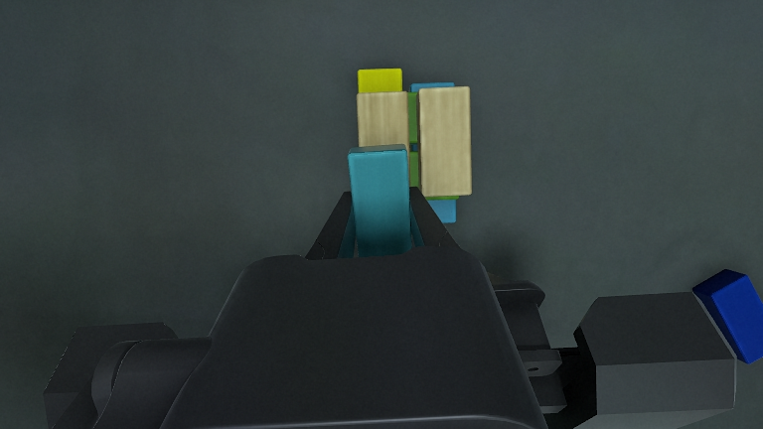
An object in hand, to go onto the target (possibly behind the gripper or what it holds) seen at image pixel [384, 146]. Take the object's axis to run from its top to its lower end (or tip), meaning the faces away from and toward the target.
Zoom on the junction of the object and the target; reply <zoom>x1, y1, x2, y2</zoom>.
<zoom>160, 19, 570, 429</zoom>
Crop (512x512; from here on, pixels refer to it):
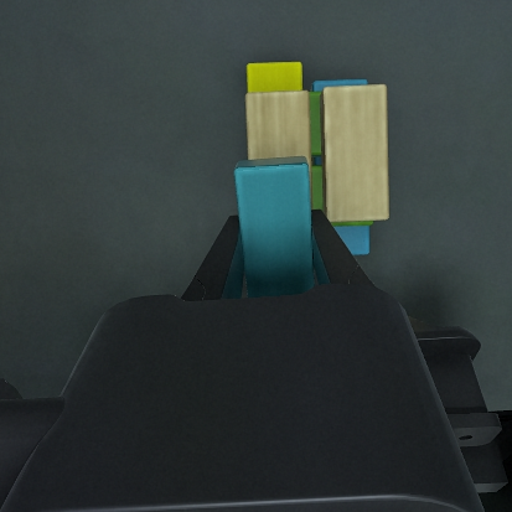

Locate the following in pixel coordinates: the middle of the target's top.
(279, 159)

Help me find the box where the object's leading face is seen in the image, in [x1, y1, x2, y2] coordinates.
[236, 154, 313, 291]

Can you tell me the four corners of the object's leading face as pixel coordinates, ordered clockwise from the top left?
(236, 159), (306, 154), (313, 287), (251, 291)

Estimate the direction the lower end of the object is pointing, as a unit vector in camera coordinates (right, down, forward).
[0.01, -0.36, 0.93]

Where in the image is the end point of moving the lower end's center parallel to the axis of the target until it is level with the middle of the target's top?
(277, 225)

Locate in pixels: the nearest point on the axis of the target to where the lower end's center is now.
(280, 158)

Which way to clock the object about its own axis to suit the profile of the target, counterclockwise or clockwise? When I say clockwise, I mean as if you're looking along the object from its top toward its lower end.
clockwise

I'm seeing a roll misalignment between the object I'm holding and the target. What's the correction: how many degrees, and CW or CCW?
2° CW

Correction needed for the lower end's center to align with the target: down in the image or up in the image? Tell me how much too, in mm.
up, 27.0 mm

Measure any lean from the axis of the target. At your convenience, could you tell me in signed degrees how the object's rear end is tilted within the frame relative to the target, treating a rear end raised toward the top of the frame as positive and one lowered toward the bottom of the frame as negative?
-14°
